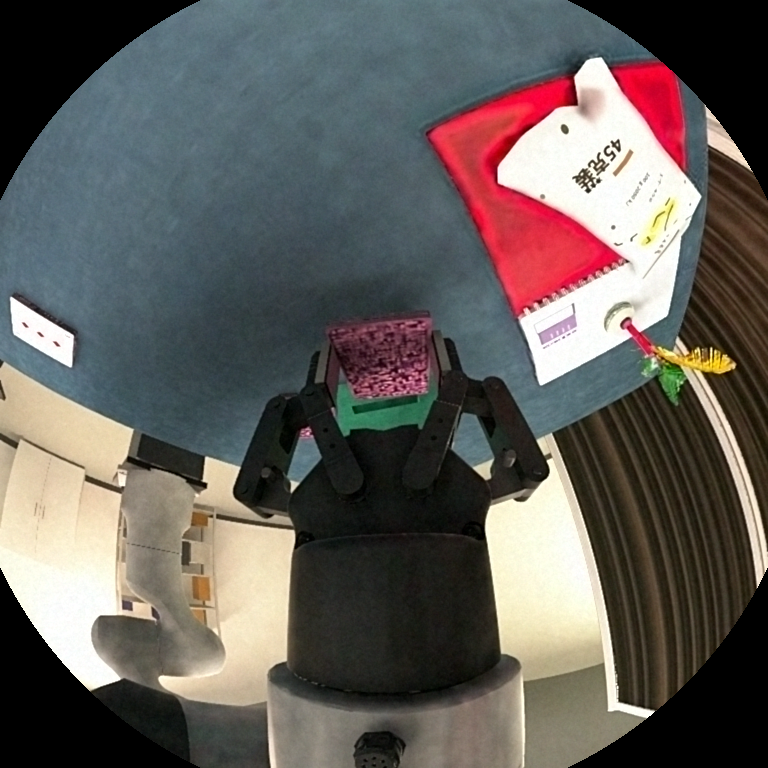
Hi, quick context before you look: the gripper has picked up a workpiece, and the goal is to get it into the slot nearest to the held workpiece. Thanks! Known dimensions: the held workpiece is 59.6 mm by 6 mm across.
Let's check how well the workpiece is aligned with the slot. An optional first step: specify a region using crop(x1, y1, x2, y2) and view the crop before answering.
crop(260, 240, 480, 460)
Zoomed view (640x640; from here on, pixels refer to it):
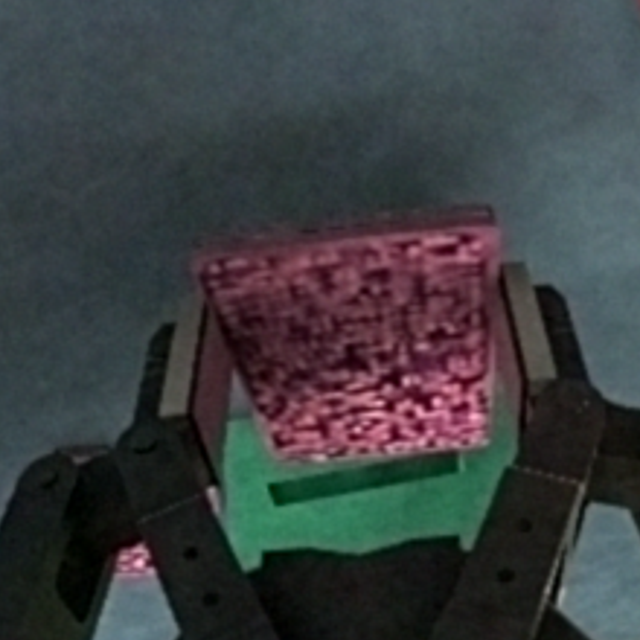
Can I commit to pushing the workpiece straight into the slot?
No. Swing the workpiece's rear end 6 degrees away from the camera, pivoting on its leading end. Roll it 6 degrees counterclockwise, as seen from its rear end. Move the workpiece 6.6 mm left and 10.2 mm away from the camera. Then push it straight in.
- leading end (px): (381, 445)
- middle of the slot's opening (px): (364, 478)
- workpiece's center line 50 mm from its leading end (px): (363, 345)
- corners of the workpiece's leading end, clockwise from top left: (276, 445), (484, 426), (487, 445), (276, 465)
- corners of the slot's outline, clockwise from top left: (265, 484), (459, 447), (465, 471), (268, 508)
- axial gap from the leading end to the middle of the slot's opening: 31.9 mm
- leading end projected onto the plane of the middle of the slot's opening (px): (390, 501)
